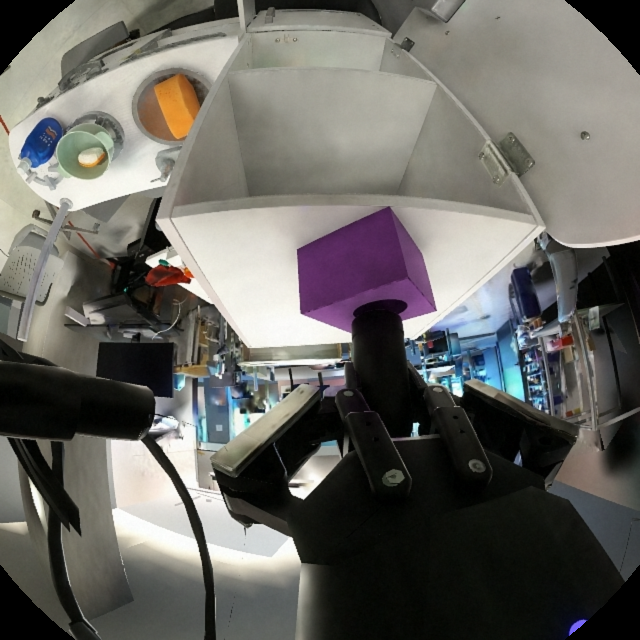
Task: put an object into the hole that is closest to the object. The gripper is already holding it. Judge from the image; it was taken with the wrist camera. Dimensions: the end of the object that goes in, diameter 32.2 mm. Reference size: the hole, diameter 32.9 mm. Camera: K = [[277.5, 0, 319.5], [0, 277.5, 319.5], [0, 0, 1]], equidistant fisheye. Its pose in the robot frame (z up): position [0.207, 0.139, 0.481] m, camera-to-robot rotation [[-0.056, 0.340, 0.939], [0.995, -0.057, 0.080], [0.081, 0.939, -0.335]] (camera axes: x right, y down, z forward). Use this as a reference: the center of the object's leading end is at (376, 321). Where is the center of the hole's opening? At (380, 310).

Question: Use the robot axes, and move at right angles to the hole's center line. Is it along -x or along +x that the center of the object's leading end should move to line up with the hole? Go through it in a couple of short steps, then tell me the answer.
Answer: Move right ≈ 3.4 mm, along [-0.30, 0.95, 0.00]
Move to the far side ≈ -10.2 mm, along [0.95, 0.30, 0.00]
x: 3.4 × -0.3 + -10.2 × 0.95 = -10.7 mm
=> -x

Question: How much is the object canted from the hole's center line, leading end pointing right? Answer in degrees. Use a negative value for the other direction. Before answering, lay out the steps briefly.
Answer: Leading end at (376, 321)
50 mm back along its center line: (383, 400)
If it were straight, that would be at (387, 402)
The difference has a component of 3.8 px left
At about 1.76 px/mm, that's 3.8 / 1.76 = 2.2 mm
Its back end leans asin(2.2 / 50) = 3° that way, so its leading end points right
=> +3

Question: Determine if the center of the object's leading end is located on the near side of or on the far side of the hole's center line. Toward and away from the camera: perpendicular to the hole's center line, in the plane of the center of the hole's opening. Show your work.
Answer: Leading end at (376, 321), hole at (380, 310)
Gap along the axis ≈ 3.2 mm
Pushed straight in, it lands at (375, 316)
Its miss has a component of 5.6 px to the far side
Scale that way ≈ 0.54 px/mm
Offset = 5.6 / 0.54 = 10.4 mm
=> far side

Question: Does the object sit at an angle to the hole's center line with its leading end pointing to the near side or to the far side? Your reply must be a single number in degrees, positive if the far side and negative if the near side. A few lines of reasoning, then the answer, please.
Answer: If it were straight, the object would be seen about 72° from end-on
It's seen about 60° from end-on
Its back end leans 72 - 60 = 12° to the near side, so its leading end points to the far side
=> +12

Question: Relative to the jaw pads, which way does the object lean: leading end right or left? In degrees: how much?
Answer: 0 degrees

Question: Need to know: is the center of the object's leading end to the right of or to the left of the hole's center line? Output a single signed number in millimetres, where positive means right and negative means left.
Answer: -3.4

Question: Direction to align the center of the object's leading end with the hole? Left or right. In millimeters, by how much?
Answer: right, 3.4 mm

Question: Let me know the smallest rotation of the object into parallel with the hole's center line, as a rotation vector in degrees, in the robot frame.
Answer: [-6, 11, 0]

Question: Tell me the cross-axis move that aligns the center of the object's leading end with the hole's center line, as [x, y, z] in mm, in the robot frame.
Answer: [-10.8, 0.2, 0.0]
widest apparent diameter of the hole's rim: 55 px
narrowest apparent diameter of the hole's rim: 19 px
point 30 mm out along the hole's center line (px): (388, 360)
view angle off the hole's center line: 70 degrees
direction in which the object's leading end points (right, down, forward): [0.02, -0.85, 0.52]
